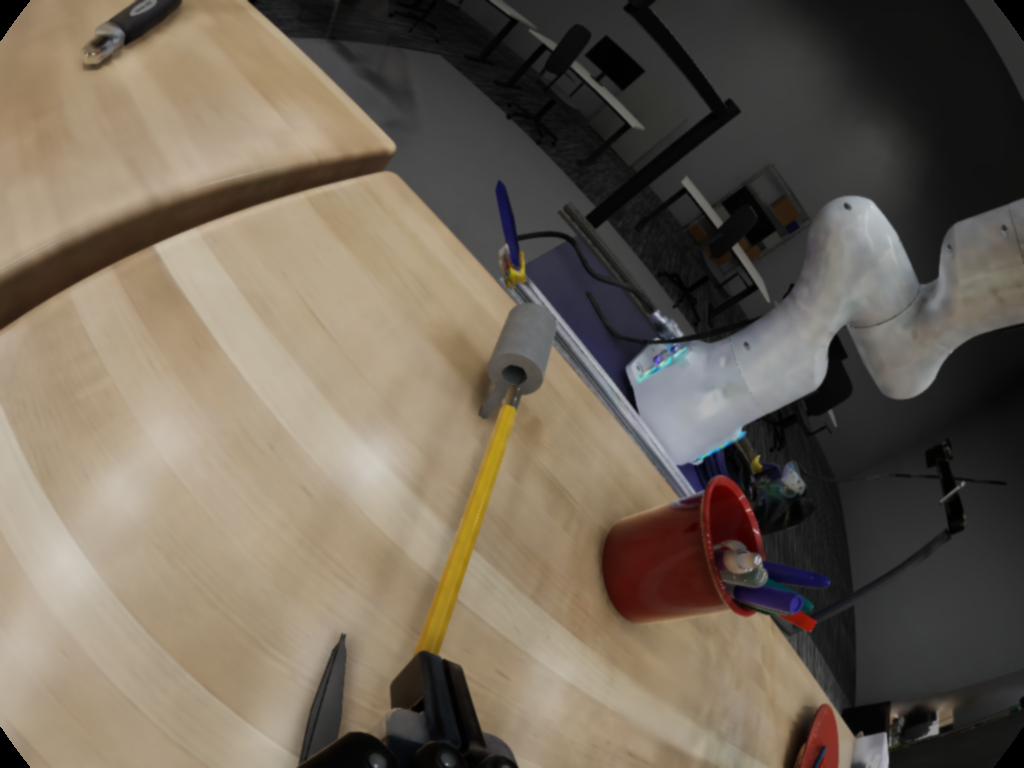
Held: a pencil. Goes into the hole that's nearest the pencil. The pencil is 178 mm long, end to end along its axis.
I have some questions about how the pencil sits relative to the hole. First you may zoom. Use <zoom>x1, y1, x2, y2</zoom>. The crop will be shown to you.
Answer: <zoom>450, 340, 550, 440</zoom>
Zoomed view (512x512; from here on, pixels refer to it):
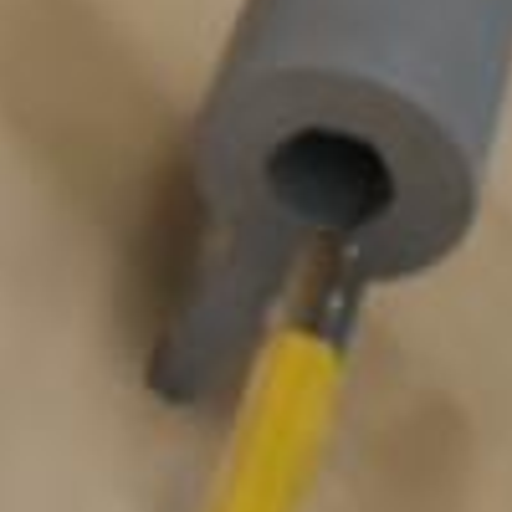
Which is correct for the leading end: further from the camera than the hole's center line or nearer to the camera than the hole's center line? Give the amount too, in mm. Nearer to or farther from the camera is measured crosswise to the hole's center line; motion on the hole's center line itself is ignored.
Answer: 2 mm nearer
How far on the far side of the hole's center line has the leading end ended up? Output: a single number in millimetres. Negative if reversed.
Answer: -2
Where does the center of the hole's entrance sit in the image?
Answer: [331, 179]
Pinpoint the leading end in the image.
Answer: [338, 249]
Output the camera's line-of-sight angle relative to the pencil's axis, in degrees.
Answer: 46
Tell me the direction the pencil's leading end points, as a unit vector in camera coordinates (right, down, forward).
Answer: [0.23, -0.67, 0.71]
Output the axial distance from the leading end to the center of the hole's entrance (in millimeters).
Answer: 11
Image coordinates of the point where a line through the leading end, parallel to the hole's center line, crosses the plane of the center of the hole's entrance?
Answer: [363, 172]
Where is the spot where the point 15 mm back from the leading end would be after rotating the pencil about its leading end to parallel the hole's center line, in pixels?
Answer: [301, 364]
